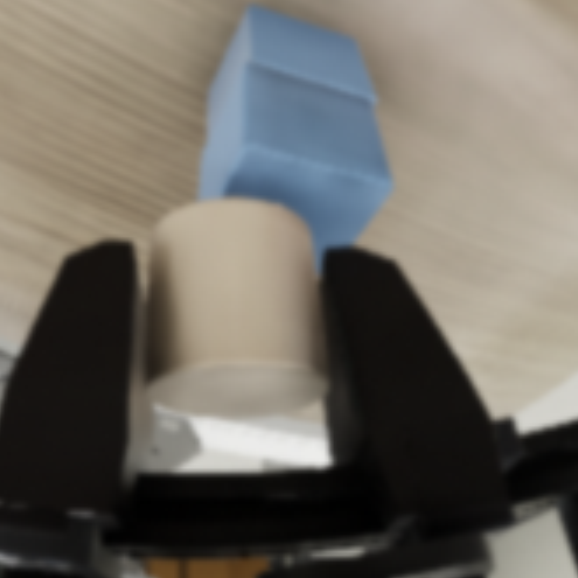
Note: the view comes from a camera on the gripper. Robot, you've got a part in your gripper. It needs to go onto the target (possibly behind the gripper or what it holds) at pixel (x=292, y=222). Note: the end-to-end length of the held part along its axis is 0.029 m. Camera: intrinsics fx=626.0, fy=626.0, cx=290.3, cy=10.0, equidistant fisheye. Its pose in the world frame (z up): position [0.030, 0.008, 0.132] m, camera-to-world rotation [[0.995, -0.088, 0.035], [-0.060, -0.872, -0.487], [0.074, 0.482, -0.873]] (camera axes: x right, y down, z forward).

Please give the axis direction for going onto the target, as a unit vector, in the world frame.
[0.00, 0.00, -1.00]

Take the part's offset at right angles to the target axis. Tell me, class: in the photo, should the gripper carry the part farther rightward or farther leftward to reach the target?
It should carry it farther rightward.

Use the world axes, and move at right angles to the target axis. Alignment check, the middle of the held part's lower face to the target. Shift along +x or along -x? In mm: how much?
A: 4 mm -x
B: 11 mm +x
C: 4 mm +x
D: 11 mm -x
B

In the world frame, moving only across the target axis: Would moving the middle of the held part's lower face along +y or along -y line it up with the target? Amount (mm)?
1 mm -y

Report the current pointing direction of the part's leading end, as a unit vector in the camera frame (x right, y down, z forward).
[-0.09, -0.60, 0.79]

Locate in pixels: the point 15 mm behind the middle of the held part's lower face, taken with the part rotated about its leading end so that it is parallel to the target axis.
[231, 310]

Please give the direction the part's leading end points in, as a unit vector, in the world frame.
[-0.01, 0.14, -0.99]

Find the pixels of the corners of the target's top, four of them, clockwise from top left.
[245, 147], [398, 188], [329, 279], [191, 249]

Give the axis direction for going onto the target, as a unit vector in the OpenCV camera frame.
[-0.07, -0.48, 0.87]

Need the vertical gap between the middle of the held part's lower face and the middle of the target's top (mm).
5

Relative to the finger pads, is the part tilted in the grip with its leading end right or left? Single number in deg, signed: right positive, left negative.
0

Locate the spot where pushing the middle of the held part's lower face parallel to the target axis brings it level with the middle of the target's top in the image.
[230, 222]

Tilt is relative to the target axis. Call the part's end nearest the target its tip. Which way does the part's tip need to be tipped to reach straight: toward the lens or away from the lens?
Away from the lens, by 8°.

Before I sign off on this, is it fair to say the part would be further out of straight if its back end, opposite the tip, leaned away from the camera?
Yes

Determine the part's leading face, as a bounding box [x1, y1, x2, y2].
[150, 195, 311, 279]

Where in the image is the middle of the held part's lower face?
[230, 241]
